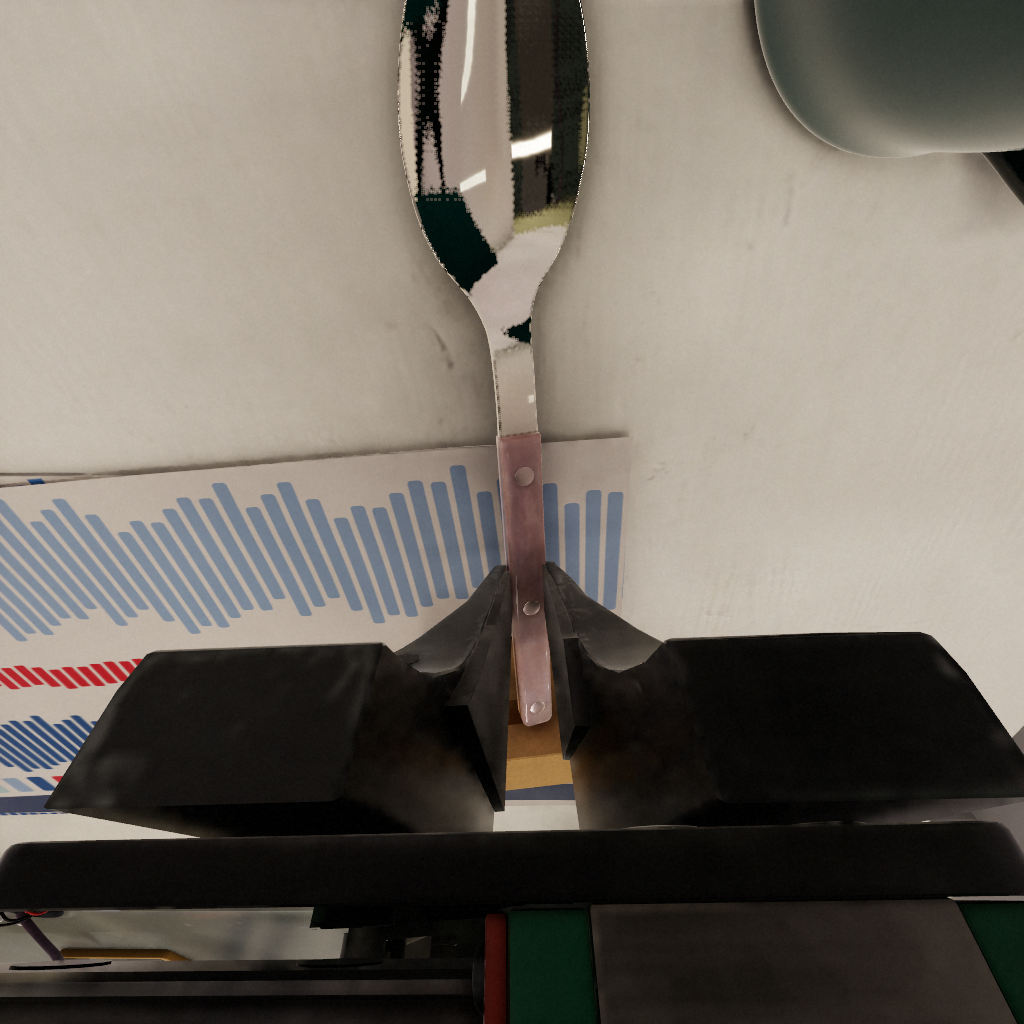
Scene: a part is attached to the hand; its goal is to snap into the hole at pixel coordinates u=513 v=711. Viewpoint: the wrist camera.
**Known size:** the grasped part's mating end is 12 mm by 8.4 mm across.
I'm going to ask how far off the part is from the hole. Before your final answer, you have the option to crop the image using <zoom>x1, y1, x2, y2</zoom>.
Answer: <zoom>440, 630, 610, 800</zoom>
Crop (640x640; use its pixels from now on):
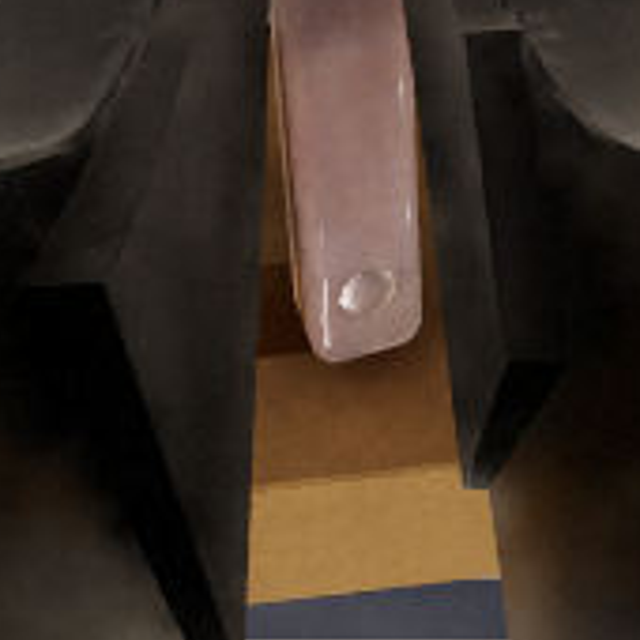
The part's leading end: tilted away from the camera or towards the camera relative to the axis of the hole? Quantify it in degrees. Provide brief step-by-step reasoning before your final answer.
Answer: Leading end at (359, 336)
30 mm back along its center line: (345, 117)
If it were straight, that would be at (339, 156)
The difference has a component of 39.6 px away from the camera
At about 8.95 px/mm, that's 39.6 / 8.95 = 4.4 mm
Its back end leans asin(4.4 / 30) = 8° that way, so its leading end points towards the camera
Final answer: towards, 8°
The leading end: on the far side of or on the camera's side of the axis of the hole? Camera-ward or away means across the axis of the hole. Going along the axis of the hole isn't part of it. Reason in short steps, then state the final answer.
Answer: Leading end at (359, 336), hole at (277, 308)
Gap along the axis ≈ 0.3 mm
Pushed straight in, it lands at (359, 337)
Its miss has a component of 41.4 px towards the camera
Scale that way ≈ 8.95 px/mm
Offset = 41.4 / 8.95 = 4.6 mm
Final answer: camera's side
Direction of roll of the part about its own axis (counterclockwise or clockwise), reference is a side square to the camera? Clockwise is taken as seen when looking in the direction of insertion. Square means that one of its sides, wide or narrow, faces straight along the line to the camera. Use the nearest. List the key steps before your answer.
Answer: Across its leading end, its midline runs from (317, 348) to (401, 324)
Square to the camera, that would run from (316, 338) to (403, 334)
So it's rolled about 15° counterclockwise
Final answer: counterclockwise
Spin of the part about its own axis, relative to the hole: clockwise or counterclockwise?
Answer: counterclockwise
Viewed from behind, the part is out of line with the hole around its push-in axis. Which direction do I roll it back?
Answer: Clockwise
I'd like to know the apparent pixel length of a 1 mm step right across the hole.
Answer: 9.4
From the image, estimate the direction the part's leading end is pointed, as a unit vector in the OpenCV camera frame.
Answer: [0.07, 0.90, 0.43]
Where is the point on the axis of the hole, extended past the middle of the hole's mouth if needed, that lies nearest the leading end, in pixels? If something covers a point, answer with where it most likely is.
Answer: (277, 307)
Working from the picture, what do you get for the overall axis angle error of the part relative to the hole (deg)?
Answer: 9°
